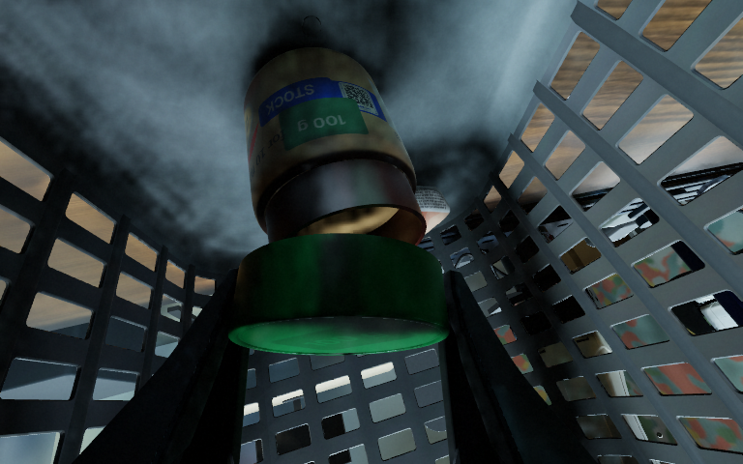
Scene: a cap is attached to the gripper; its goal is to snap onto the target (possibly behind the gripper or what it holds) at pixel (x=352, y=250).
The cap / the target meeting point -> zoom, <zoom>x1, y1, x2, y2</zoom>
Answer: <zoom>120, 90, 440, 410</zoom>
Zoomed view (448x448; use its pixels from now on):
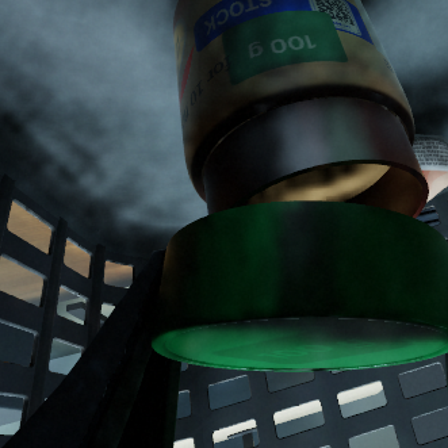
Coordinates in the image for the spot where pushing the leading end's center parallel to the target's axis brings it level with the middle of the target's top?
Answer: (302, 223)
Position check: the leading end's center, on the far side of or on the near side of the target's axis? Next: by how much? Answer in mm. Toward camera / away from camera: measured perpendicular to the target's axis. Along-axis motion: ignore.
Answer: 4.6 mm to the near side
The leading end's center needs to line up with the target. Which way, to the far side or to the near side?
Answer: Far side
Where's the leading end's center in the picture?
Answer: (312, 265)
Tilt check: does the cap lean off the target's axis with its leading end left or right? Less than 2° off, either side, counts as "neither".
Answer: Right
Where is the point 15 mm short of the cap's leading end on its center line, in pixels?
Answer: (311, 327)
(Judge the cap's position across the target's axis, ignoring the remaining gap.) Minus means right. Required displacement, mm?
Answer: -5.9 mm
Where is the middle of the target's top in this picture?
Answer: (325, 225)
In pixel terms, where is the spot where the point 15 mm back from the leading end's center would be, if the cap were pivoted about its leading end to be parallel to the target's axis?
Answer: (327, 324)
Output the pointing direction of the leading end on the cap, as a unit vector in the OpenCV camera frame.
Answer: [-0.03, -0.87, 0.48]
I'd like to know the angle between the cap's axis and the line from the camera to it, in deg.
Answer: 70
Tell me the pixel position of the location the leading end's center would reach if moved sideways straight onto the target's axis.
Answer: (336, 265)
